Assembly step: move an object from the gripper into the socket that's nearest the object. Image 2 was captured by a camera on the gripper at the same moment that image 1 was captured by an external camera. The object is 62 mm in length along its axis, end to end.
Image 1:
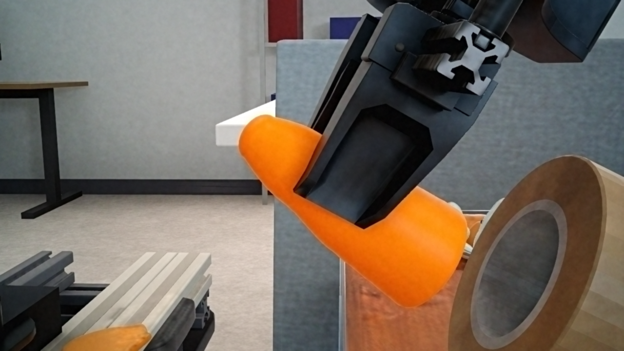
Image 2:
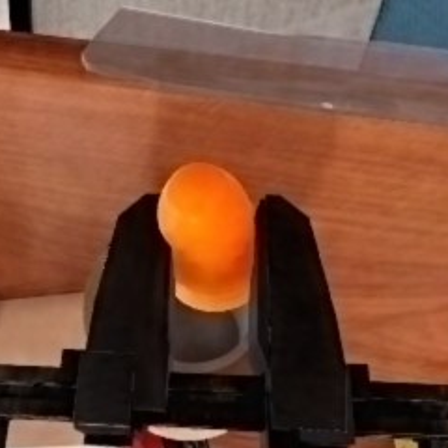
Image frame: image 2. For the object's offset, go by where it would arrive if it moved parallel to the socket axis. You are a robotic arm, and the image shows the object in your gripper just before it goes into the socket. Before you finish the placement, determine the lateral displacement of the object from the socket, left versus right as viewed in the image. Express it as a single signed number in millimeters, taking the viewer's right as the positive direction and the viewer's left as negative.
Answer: +4.6 mm
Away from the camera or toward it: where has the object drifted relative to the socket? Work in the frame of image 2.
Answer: Away from it
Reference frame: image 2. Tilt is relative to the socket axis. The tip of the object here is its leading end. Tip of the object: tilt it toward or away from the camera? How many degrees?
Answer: Toward, 9°
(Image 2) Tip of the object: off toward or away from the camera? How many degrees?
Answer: Away, 9°
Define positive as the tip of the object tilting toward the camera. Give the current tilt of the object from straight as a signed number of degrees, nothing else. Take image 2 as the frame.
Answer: -9
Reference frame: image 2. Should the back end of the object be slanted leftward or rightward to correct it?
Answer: It should be slanted rightward.
